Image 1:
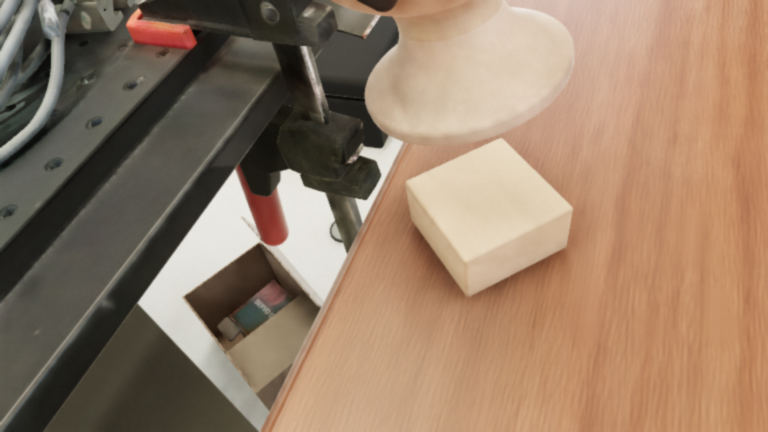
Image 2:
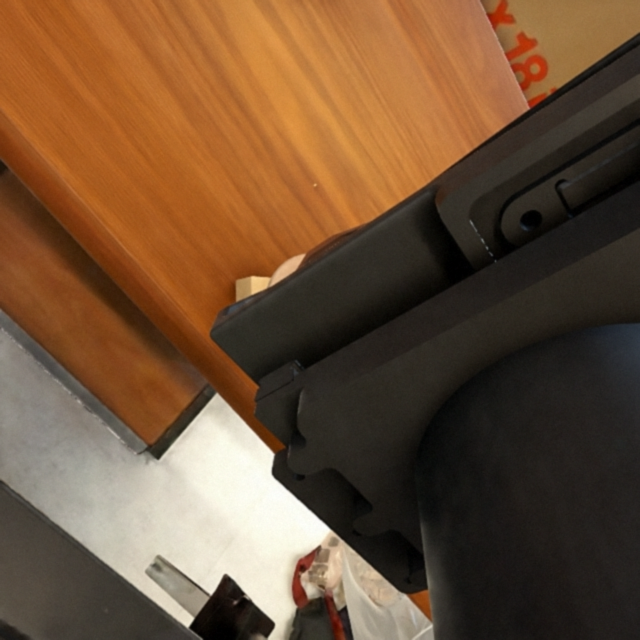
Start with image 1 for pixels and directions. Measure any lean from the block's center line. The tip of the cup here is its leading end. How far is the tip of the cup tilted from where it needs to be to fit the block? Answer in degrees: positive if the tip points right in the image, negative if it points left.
+10.7°
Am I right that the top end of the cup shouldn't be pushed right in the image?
No
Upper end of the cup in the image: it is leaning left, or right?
left
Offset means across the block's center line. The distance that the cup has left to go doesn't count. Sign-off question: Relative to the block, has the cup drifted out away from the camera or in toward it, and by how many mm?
Out away from the camera, 4 mm
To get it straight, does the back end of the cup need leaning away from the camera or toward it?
Toward the camera
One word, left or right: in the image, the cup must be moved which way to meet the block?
right
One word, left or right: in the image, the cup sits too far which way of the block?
left
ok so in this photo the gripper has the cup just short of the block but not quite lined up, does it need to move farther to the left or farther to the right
farther to the right
